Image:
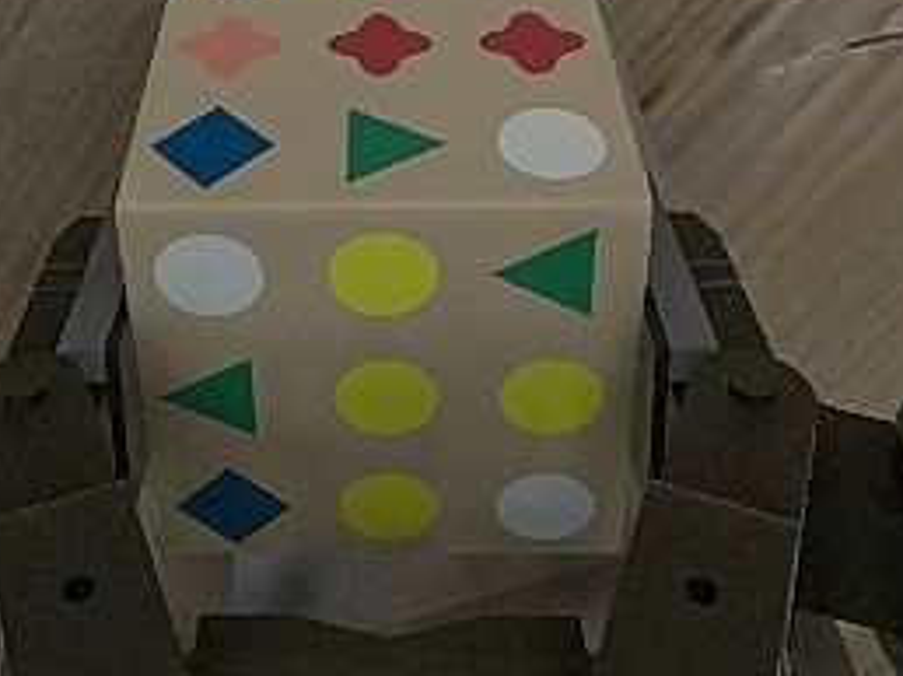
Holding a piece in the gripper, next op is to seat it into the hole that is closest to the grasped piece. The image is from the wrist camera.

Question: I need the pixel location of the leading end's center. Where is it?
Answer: (387, 370)
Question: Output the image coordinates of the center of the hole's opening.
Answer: (429, 422)
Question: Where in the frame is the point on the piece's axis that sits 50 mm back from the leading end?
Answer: (380, 86)
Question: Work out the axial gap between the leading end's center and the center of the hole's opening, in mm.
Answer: 14.9 mm
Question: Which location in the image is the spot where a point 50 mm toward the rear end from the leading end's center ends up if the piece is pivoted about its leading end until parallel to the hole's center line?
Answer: (246, 85)
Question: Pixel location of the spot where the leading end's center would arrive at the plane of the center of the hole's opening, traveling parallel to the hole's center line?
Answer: (424, 446)
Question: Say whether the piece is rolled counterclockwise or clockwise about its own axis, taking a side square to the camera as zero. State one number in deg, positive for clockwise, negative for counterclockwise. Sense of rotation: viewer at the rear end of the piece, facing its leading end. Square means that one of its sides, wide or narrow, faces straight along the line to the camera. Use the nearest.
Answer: 0
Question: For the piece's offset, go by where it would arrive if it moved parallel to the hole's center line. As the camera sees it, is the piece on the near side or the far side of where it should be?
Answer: the near side
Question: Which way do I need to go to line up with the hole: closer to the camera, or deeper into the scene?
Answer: Deeper into the scene.
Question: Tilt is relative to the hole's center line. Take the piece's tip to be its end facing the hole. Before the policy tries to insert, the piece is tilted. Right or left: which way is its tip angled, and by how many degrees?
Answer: Left, 17 degrees
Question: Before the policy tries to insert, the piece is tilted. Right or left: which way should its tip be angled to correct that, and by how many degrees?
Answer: Right, 17 degrees
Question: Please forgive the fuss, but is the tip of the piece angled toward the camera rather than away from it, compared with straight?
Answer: No
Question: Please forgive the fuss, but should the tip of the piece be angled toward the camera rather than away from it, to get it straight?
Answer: Yes
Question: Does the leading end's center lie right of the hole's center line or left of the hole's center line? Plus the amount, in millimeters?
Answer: Left, 2.2 mm
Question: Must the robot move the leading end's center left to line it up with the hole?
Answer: No
